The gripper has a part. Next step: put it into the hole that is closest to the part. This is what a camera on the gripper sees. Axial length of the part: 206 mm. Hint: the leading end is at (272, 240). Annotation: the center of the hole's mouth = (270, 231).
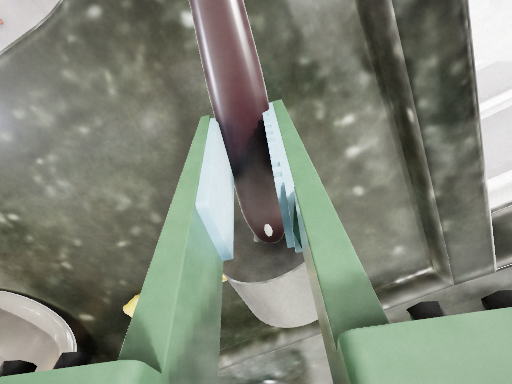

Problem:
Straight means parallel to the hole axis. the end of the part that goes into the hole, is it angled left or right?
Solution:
left

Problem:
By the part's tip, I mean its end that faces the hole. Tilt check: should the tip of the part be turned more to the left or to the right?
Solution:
right

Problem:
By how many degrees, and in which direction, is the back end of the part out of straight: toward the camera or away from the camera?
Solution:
6°, toward the camera

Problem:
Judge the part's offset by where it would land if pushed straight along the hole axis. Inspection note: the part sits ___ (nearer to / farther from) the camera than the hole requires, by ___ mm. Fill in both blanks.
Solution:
Nearer to, 9.0 mm

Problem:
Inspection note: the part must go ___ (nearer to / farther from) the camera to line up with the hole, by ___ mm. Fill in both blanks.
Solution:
Farther from, 9.0 mm

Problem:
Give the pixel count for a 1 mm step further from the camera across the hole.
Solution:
1.2

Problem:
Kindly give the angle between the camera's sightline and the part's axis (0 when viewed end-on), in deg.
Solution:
49

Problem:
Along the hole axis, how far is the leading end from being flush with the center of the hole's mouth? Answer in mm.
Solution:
1.7 mm

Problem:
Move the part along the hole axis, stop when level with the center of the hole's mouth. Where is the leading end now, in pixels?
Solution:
(273, 243)

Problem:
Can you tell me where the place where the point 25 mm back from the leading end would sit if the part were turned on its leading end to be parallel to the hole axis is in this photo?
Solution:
(247, 198)
